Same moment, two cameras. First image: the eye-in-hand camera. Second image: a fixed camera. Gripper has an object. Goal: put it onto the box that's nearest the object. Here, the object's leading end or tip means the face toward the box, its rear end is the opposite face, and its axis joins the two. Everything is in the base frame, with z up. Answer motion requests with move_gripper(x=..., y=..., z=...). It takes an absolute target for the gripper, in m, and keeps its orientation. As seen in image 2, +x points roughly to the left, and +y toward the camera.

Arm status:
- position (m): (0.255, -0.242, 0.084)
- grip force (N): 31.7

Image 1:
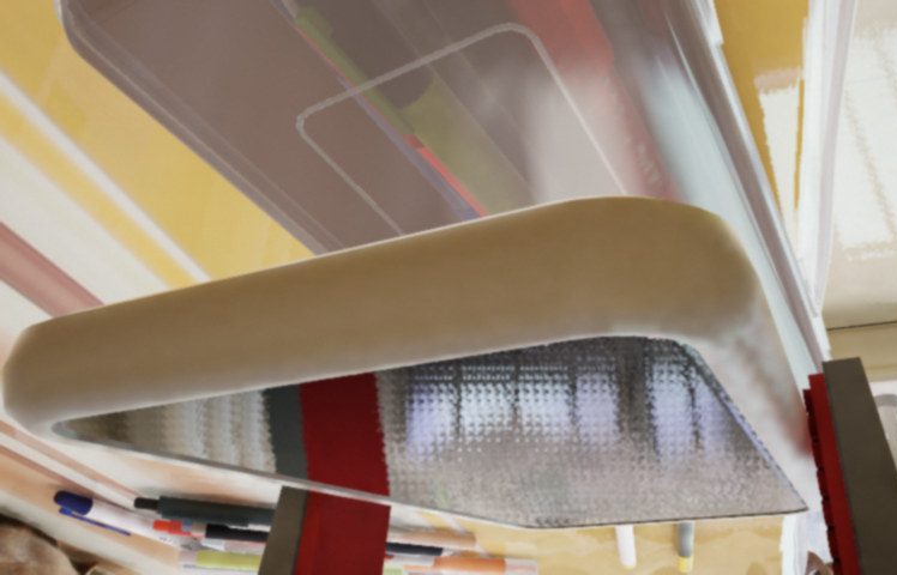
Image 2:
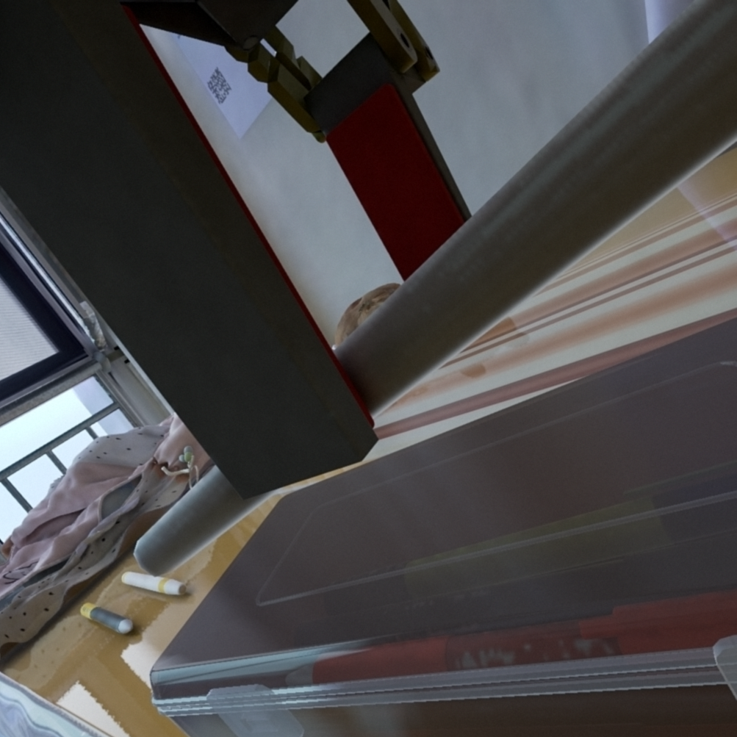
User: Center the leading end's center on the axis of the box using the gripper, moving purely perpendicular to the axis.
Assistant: move_gripper(x=0.263, y=-0.250, z=0.084)
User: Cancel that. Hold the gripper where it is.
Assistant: move_gripper(x=0.255, y=-0.242, z=0.084)
